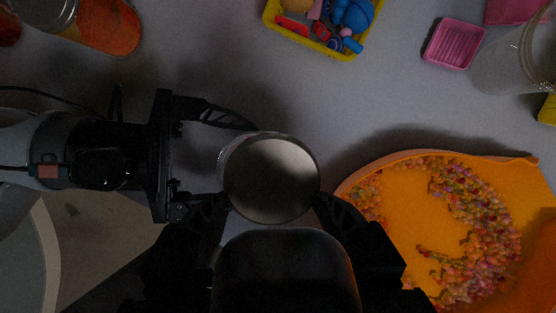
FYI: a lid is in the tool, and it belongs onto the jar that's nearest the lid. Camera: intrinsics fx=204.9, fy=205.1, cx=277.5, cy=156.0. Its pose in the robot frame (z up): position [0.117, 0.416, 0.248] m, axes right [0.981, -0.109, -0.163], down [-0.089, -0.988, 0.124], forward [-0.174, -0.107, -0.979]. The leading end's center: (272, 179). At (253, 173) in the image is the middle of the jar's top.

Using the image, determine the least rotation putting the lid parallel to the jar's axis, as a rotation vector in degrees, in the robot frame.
[-11, -11, 0]
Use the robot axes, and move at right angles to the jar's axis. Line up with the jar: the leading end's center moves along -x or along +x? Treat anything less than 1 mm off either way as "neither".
-x
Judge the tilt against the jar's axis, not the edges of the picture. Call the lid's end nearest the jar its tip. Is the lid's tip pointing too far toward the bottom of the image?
No
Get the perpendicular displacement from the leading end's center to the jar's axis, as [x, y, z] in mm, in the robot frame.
[-22.6, 3.6, 0.0]
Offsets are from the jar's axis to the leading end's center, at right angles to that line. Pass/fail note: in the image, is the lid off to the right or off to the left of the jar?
Off to the right
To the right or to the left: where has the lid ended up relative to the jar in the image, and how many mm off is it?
To the right, 22.9 mm
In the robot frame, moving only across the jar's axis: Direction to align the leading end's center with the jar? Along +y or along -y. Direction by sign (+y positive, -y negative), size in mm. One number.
3.6
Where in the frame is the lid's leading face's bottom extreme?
(272, 221)
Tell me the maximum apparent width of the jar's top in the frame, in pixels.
82
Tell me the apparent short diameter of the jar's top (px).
77
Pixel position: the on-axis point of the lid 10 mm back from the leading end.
(272, 184)
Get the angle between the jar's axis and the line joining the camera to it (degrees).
20
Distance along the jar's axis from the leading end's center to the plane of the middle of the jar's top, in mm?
Unclear at this size: probably 9 to 31 mm. A closer look would settle it.
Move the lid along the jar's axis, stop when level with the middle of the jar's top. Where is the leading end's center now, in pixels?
(275, 175)
